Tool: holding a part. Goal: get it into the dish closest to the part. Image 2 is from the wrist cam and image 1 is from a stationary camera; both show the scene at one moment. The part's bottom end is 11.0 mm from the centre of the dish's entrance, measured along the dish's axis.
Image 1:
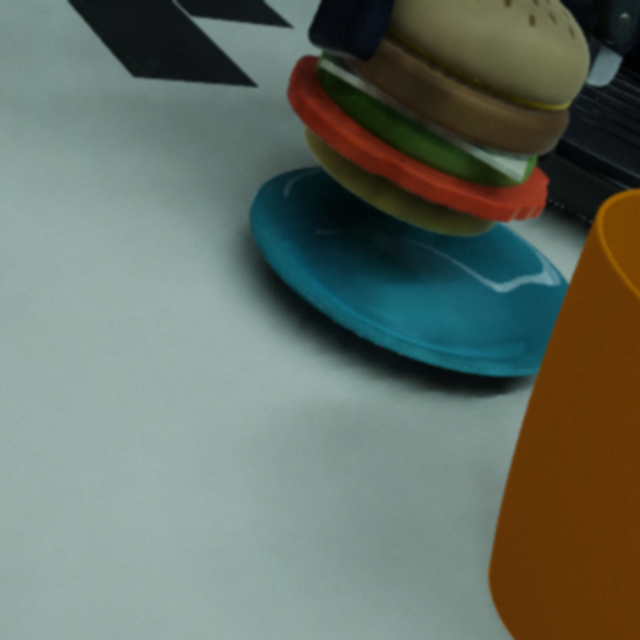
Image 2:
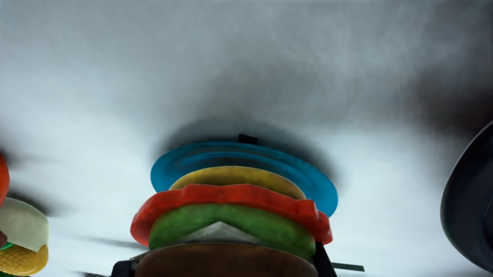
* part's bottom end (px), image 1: x=395, y=180
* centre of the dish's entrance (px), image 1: x=421, y=259
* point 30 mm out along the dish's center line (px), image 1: x=464, y=165
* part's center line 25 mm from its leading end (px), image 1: x=435, y=104
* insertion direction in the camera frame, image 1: [-0.33, 0.79, 0.51]
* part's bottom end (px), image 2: x=236, y=199
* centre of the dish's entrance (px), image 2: x=241, y=199
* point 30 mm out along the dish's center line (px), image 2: x=231, y=257
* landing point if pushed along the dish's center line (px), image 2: x=240, y=177
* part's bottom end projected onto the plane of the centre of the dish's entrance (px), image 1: x=381, y=213

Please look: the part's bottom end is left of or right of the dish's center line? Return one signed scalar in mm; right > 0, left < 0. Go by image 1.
-16

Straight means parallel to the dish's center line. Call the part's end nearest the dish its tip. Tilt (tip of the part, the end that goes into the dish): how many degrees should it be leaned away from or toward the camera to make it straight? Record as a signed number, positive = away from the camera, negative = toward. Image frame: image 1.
5°

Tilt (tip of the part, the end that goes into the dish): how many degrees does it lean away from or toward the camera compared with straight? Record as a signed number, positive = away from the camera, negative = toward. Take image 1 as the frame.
-5°

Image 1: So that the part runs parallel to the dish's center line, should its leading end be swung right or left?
right

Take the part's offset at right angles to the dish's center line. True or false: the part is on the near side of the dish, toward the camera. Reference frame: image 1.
False

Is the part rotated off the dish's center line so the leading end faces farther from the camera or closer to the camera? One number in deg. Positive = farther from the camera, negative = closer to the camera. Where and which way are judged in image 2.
1
